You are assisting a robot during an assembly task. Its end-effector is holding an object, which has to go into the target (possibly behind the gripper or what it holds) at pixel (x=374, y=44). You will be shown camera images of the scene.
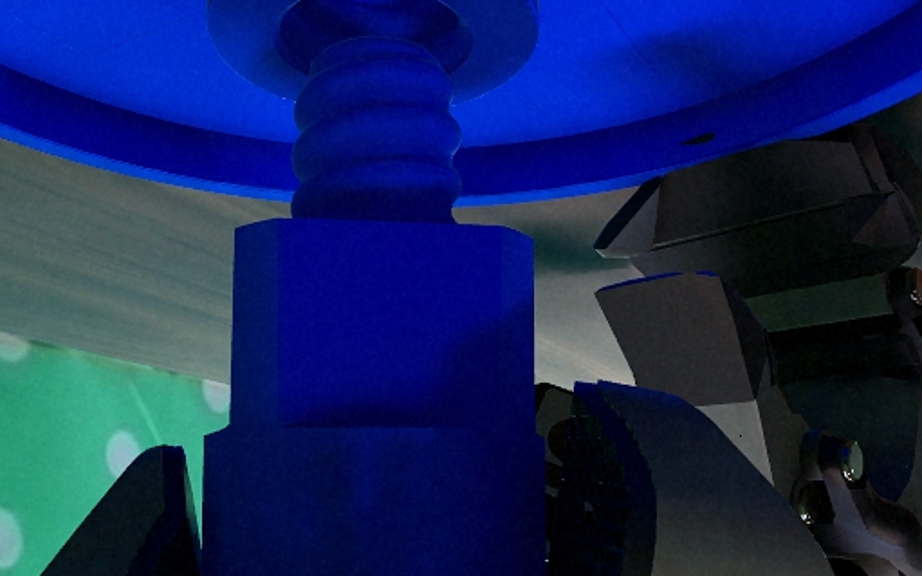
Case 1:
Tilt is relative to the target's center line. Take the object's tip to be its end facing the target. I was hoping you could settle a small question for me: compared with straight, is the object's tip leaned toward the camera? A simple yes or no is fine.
Yes
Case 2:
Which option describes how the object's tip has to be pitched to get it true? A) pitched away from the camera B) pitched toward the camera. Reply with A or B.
A
